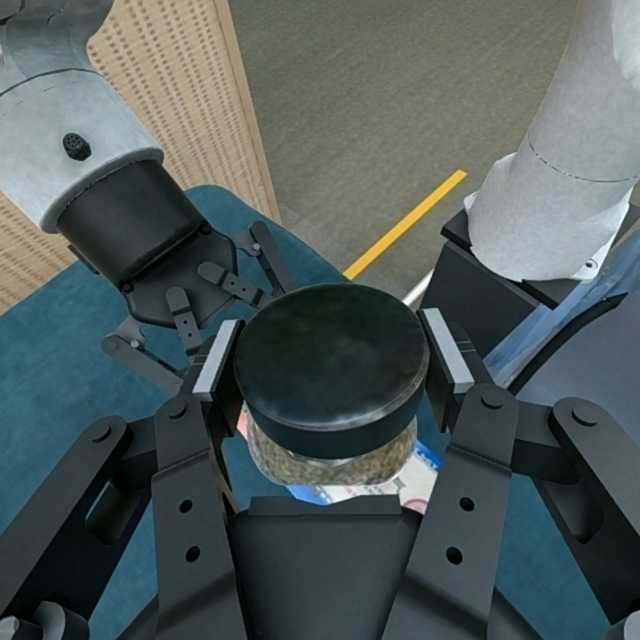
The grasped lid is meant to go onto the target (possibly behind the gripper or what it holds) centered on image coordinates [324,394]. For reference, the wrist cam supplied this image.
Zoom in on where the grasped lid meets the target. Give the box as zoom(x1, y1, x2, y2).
zoom(170, 270, 440, 540)
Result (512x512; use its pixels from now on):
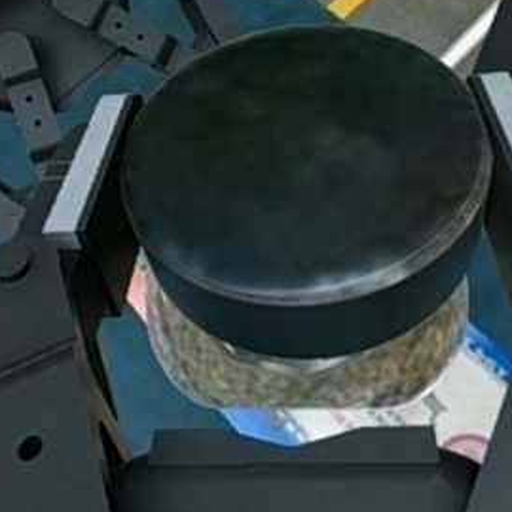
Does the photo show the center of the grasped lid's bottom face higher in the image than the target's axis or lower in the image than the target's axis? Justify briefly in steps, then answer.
Bottom at x=310, y=201, target at x=293, y=236
Gap along the axis ≈ 22.1 mm
Pushed straight on, it lands at x=313, y=230
Its miss has a component of 5.4 px up in the image
Scale that way ≈ 4.32 px/mm
Offset = 5.4 / 4.32 = 1.2 mm
Final answer: Higher
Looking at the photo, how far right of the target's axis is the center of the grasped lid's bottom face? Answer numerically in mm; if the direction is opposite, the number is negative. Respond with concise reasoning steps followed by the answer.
Bottom at x=310, y=201, target at x=293, y=236
Gap along the axis ≈ 22.1 mm
Pushed straight on, it lands at x=313, y=230
Its miss has a component of 19.9 px right
Scale that way ≈ 4.36 px/mm
Offset = 19.9 / 4.36 = 4.6 mm
Final answer: 4.6
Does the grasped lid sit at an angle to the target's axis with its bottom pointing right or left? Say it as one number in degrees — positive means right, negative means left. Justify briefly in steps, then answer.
Bottom at x=310, y=201
20 mm back along its center line: x=300, y=132
If it were straight, that would be at x=306, y=166
The difference has a component of 5.2 px left
At about 5.73 px/mm, that's 5.2 / 5.73 = 0.9 mm
Its upper end leans asin(0.9 / 20) = 3° that way, so its bottom points right
Final answer: 3
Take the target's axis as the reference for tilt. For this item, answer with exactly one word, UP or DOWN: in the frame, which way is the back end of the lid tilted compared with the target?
UP
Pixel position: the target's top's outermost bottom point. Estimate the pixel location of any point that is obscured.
x=294, y=376
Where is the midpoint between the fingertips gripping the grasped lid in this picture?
x=304, y=122
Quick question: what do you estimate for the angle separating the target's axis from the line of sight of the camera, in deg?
15
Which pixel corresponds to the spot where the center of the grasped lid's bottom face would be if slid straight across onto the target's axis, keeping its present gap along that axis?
x=287, y=208
